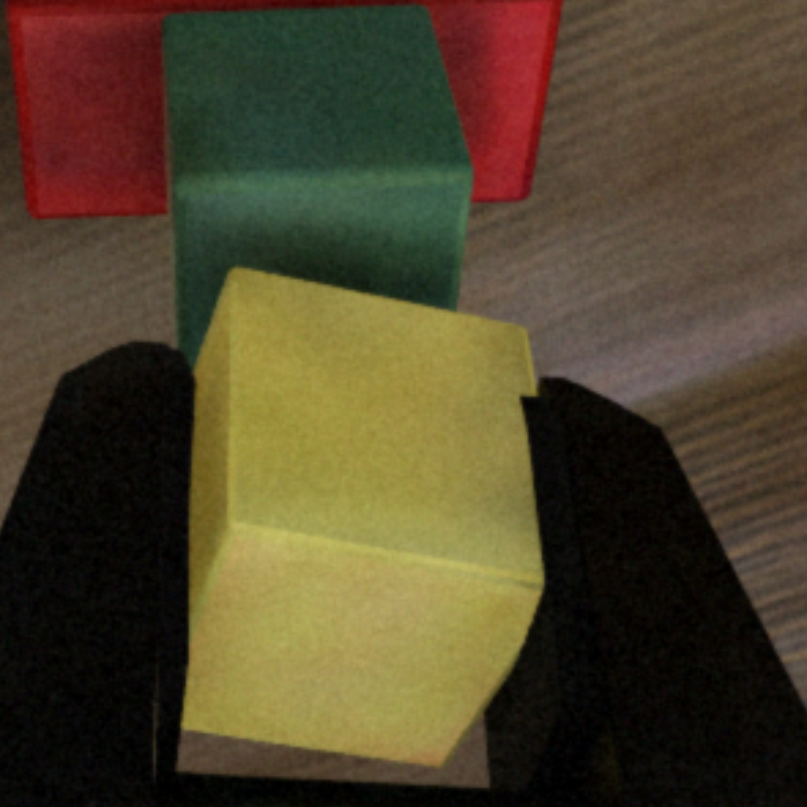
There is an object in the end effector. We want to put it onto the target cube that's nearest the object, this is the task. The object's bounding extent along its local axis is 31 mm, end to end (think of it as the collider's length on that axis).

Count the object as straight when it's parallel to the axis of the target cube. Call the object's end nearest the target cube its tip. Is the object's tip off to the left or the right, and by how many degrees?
The right, 4.7°
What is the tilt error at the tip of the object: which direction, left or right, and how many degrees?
Right, 4.7°
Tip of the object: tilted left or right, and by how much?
Right by 4.7°
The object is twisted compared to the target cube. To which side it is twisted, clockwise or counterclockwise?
Clockwise
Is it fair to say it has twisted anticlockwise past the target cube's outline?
No
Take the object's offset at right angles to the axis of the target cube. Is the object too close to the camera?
No.
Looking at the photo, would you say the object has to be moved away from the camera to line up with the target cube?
No
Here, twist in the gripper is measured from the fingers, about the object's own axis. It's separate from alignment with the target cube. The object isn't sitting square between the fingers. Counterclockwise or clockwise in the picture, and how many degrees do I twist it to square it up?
Counterclockwise, 10.3°
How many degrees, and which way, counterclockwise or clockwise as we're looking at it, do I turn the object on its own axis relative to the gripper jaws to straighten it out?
10.3 degrees counterclockwise
